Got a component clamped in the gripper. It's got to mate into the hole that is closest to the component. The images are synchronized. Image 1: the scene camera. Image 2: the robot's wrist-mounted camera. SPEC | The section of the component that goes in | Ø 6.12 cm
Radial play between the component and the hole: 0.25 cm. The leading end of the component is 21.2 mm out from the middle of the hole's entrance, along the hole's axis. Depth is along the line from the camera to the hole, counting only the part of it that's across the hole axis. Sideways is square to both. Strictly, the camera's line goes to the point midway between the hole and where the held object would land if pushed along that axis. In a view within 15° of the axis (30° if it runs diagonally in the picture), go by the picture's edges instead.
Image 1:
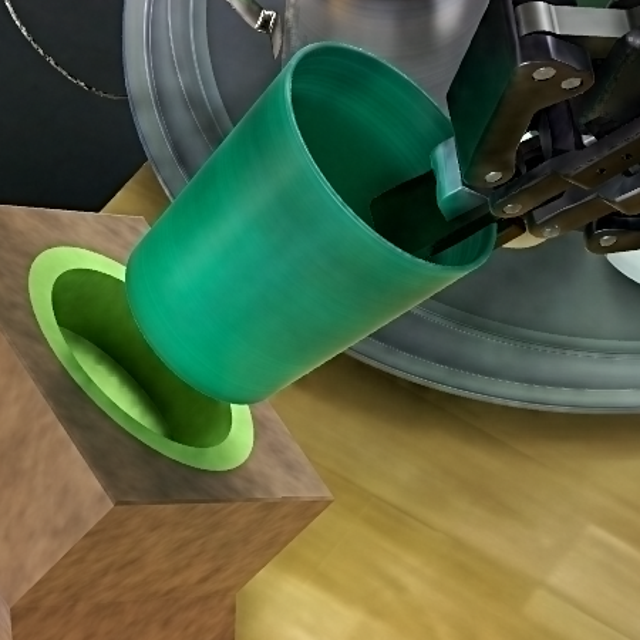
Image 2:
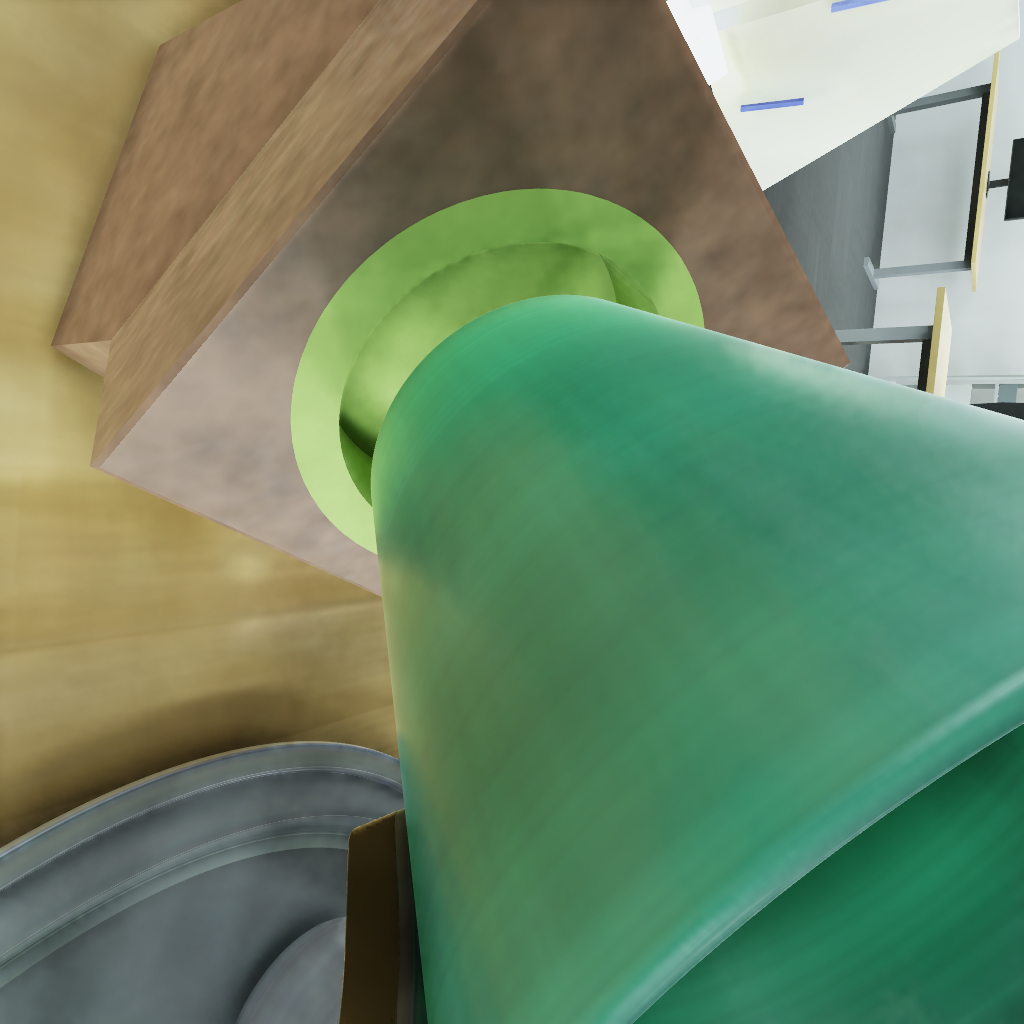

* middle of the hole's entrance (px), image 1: (142, 357)
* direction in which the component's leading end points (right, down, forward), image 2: [-0.34, -0.50, 0.80]
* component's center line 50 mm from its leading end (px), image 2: (709, 671)
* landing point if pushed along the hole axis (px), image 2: (498, 397)

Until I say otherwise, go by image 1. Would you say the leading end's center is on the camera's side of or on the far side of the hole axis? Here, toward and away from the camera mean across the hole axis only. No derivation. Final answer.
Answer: camera's side

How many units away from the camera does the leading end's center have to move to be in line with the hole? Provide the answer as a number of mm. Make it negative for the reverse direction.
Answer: 3
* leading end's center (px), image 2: (538, 463)
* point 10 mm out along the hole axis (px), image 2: (532, 445)
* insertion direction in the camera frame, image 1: [-0.64, 0.64, 0.42]
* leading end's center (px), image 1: (199, 324)
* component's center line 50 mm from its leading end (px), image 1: (314, 223)

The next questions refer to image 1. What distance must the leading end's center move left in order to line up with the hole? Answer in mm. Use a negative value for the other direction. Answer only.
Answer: 5

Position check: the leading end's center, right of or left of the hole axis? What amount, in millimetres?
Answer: right, 5 mm
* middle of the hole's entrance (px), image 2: (514, 415)

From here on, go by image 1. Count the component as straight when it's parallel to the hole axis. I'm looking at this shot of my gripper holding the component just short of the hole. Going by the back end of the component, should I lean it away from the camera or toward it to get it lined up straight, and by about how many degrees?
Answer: Away from the camera, 9°

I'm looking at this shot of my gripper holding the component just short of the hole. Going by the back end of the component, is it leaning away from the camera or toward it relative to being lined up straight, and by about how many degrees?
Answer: Toward the camera, 9°
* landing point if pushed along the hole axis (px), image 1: (151, 372)
